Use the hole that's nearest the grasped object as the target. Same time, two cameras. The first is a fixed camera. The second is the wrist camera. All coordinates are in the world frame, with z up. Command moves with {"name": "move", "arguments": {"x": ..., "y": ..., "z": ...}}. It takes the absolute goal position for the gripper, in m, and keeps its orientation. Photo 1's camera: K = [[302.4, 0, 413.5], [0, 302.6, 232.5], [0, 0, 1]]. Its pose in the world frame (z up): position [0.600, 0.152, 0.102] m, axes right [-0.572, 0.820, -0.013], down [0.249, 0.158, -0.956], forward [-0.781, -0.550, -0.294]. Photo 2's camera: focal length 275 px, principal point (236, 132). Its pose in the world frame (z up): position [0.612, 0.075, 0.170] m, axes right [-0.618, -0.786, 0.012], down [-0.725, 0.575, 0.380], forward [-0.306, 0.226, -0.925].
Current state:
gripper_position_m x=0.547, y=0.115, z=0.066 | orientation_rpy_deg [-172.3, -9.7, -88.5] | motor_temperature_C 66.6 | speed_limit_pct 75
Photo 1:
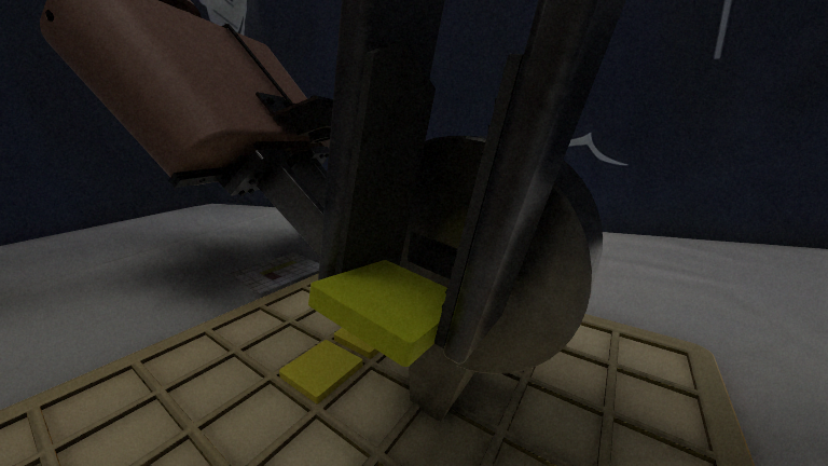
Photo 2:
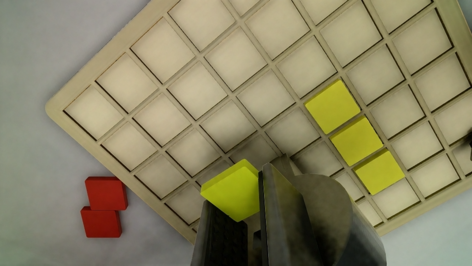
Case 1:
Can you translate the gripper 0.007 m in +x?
{"name": "move", "arguments": {"x": 0.554, "y": 0.115, "z": 0.066}}

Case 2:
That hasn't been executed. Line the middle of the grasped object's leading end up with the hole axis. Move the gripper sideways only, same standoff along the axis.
{"name": "move", "arguments": {"x": 0.547, "y": 0.115, "z": 0.066}}
